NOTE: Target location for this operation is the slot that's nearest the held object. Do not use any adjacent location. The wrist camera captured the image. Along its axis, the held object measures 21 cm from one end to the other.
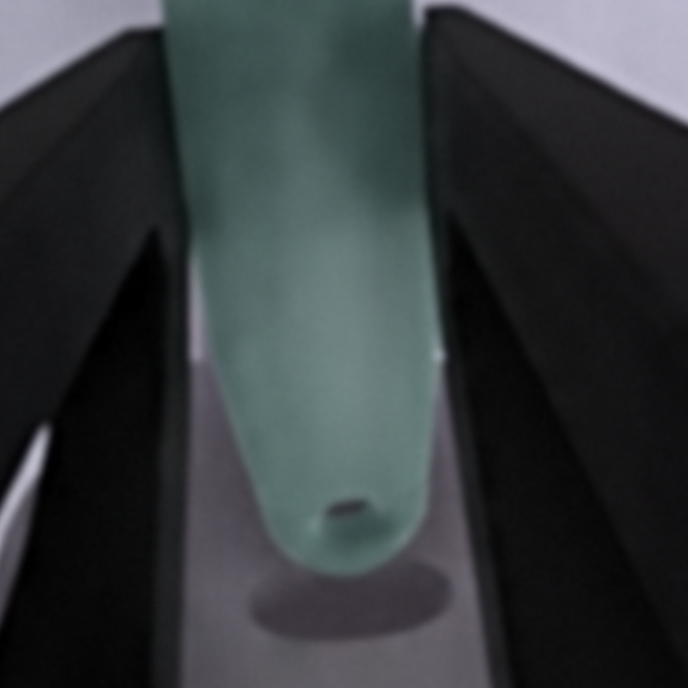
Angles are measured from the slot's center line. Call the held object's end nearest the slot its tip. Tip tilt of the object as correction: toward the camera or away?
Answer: As correction, the tip should be tilted 7° away from the camera.

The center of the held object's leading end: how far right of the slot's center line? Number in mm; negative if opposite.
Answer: -1
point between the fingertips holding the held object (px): (299, 96)
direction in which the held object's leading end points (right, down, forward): [0.09, 0.85, 0.52]
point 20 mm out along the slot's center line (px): (380, 472)

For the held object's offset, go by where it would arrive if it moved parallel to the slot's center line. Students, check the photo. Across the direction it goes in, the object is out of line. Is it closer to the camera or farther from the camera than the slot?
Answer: Farther

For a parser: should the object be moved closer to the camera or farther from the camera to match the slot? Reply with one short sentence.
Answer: It should be moved closer to the camera.
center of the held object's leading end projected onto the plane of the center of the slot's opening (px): (350, 579)
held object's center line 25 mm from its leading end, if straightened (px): (389, 393)

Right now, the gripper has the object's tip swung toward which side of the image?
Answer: Right

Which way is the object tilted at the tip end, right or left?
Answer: Right
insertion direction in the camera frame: [-0.10, 0.75, 0.65]
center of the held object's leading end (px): (352, 566)
